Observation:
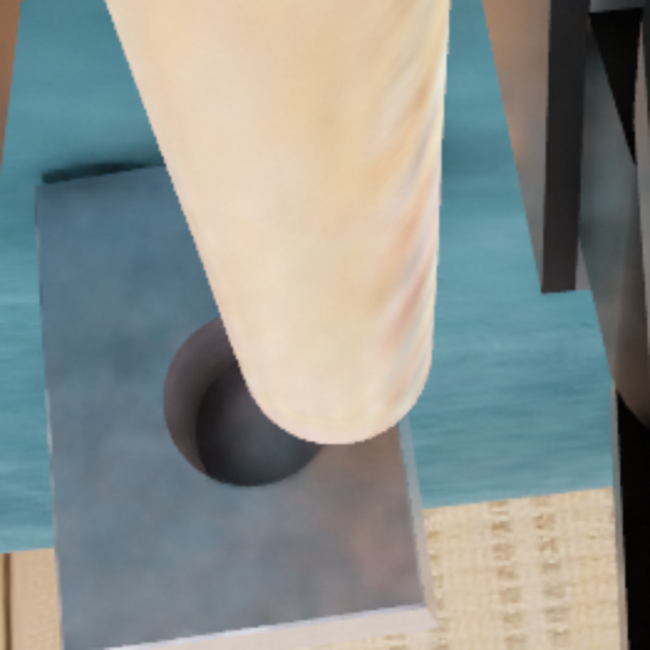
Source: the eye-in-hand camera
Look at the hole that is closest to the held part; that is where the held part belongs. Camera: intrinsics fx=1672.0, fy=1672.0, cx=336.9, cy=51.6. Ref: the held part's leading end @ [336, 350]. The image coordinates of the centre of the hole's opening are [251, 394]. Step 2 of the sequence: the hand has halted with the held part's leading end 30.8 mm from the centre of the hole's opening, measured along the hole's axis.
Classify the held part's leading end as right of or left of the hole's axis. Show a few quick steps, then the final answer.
Leading end at [336, 350], hole at [251, 394]
Gap along the axis ≈ 30.8 mm
Pushed straight in, it lands at [357, 395]
Its miss has a component of 106.2 px right
Scale that way ≈ 6.42 px/mm
Offset = 106.2 / 6.42 = 16.5 mm
Answer: right

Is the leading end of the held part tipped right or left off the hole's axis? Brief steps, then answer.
Leading end at [336, 350]
50 mm back along its center line: [317, 237]
If it were straight, that would be at [288, 249]
The difference has a component of 28.6 px right
At about 9.04 px/mm, that's 28.6 / 9.04 = 3.2 mm
Its rear end leans asin(3.2 / 50) = 4° that way, so its leading end points left
Answer: left

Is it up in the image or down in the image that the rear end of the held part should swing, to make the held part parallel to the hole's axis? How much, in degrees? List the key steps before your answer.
Leading end at [336, 350]
50 mm back along its center line: [317, 237]
If it were straight, that would be at [288, 249]
The difference has a component of 11.8 px up in the image
At about 8.79 px/mm, that's 11.8 / 8.79 = 1.3 mm
Its rear end leans asin(1.3 / 50) = 1° that way, so its leading end points down in the image
Answer: down, 1°
